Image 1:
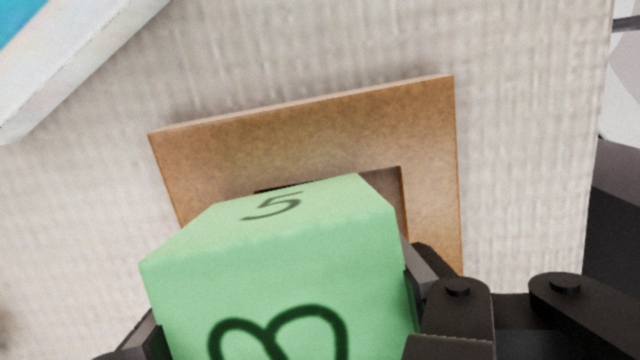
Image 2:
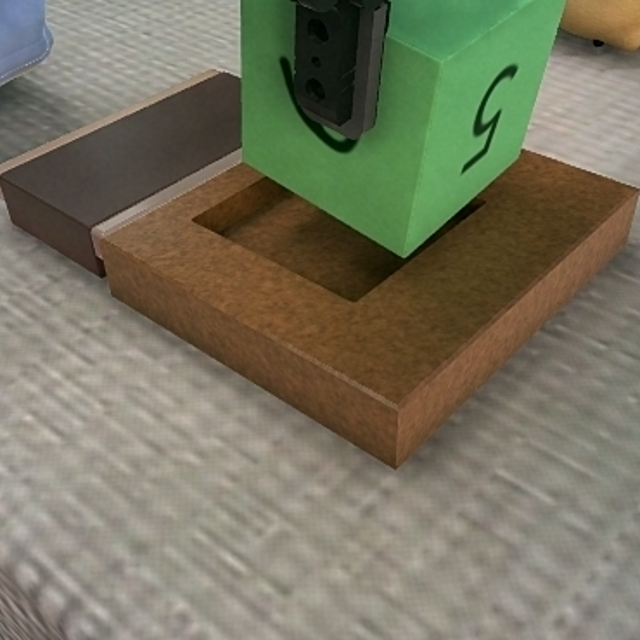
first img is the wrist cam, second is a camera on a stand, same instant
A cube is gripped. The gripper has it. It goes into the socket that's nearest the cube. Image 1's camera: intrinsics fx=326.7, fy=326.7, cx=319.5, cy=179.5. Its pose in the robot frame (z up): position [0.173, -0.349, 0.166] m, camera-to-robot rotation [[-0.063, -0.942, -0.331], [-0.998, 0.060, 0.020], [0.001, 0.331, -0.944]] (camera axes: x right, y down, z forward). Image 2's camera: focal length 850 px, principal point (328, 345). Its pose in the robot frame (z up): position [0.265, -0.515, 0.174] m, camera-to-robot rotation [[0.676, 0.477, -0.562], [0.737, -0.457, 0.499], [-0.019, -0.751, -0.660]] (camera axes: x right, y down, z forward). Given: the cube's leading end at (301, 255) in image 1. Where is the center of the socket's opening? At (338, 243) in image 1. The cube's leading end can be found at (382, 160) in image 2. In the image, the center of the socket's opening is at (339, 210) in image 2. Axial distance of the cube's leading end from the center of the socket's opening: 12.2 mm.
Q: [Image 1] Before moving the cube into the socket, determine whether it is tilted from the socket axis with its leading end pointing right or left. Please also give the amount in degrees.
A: 1.9° left

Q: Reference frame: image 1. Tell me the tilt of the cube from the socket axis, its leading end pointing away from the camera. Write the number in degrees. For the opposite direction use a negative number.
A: +10.4

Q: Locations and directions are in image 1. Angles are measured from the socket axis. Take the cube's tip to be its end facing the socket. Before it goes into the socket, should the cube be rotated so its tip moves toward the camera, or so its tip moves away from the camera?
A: It should be rotated so its tip moves toward the camera.
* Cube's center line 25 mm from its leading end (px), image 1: (299, 280)
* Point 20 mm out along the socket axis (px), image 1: (340, 266)
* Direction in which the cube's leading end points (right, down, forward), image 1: [-0.03, -0.16, 0.99]
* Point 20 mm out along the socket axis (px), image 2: (339, 156)
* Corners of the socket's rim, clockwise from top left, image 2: (189, 219), (328, 139), (487, 201), (354, 303)
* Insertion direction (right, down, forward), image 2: [0.02, 0.75, 0.66]
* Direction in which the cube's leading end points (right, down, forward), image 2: [-0.07, 0.63, 0.77]
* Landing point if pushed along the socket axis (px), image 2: (381, 192)
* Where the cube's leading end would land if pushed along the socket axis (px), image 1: (302, 242)
